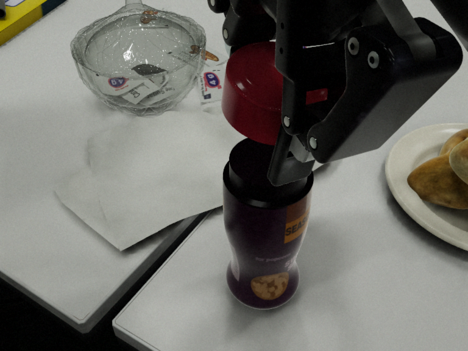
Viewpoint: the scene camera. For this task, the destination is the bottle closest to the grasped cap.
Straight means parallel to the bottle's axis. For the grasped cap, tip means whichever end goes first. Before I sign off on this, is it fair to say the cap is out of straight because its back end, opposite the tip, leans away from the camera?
No
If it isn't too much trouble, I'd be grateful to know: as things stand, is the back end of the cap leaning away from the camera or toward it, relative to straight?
Toward
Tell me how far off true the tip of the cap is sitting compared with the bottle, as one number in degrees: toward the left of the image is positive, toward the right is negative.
9°
